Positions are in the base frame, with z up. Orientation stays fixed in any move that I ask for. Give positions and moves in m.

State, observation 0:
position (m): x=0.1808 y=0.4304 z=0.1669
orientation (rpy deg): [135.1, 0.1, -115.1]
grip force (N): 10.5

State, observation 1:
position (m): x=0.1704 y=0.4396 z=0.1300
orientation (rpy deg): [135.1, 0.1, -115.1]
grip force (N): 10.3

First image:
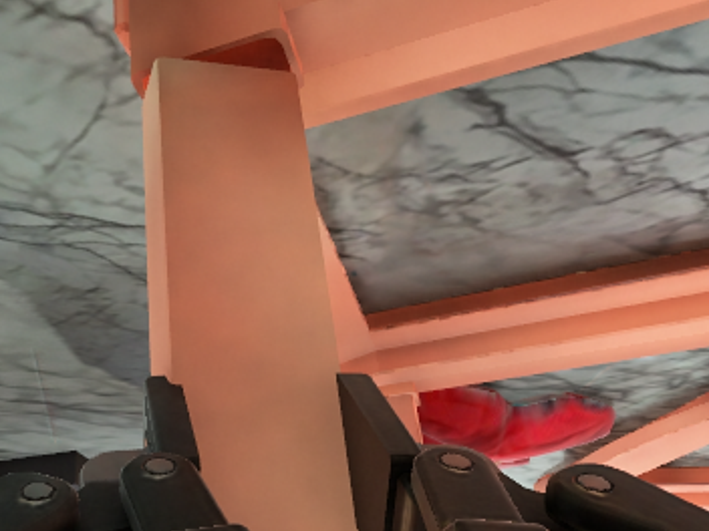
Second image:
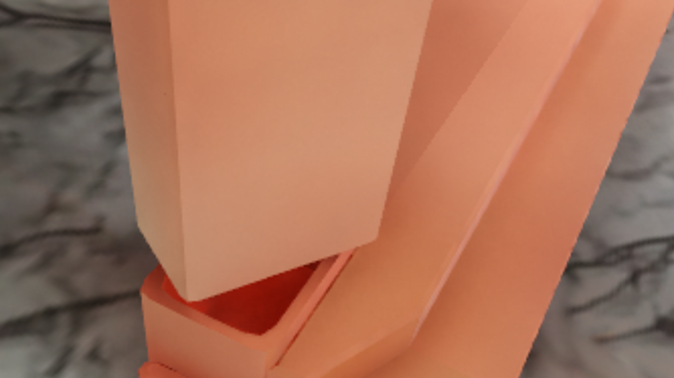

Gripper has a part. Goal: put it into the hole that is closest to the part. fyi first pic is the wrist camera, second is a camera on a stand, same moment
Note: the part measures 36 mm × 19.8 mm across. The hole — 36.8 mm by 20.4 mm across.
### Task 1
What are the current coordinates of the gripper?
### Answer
x=0.1704 y=0.4396 z=0.1300
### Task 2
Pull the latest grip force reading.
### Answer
10.3 N
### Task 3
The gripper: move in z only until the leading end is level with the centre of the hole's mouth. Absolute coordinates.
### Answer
x=0.1704 y=0.4396 z=0.1260
